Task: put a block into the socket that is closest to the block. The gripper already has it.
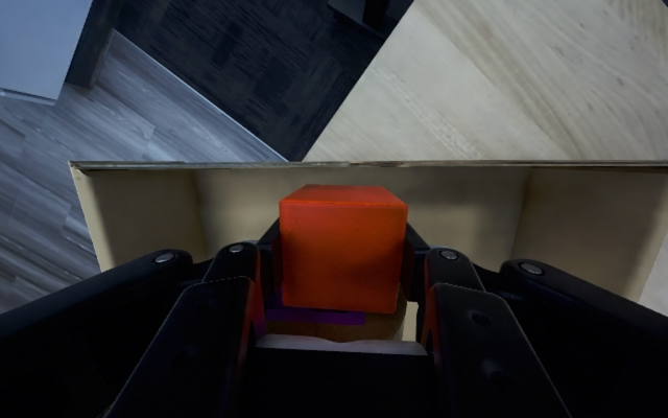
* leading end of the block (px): [340, 278]
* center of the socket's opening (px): [303, 275]
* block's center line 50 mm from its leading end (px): [343, 192]
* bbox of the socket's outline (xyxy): [233, 252, 351, 313]
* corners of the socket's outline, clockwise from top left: [274, 252], [348, 255], [351, 313], [233, 306]
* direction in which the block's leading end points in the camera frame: [-0.03, 0.97, 0.24]
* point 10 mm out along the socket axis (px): [303, 260]
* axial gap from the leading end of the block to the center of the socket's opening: 1 mm
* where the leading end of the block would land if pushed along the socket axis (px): [340, 280]
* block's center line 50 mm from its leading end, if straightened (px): [343, 192]
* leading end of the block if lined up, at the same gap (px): [303, 273]

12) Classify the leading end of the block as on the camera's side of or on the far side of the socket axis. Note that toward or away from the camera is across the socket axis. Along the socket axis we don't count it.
camera's side

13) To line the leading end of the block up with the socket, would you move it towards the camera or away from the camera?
away

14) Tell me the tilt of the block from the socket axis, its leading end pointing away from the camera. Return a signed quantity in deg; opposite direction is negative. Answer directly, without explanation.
-0.6

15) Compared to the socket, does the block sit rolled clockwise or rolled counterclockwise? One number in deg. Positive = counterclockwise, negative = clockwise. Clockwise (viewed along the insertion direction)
-0.9

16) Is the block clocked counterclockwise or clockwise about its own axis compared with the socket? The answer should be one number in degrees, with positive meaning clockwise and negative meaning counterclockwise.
0.9
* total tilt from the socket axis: 0.6°
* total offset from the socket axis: 22 mm
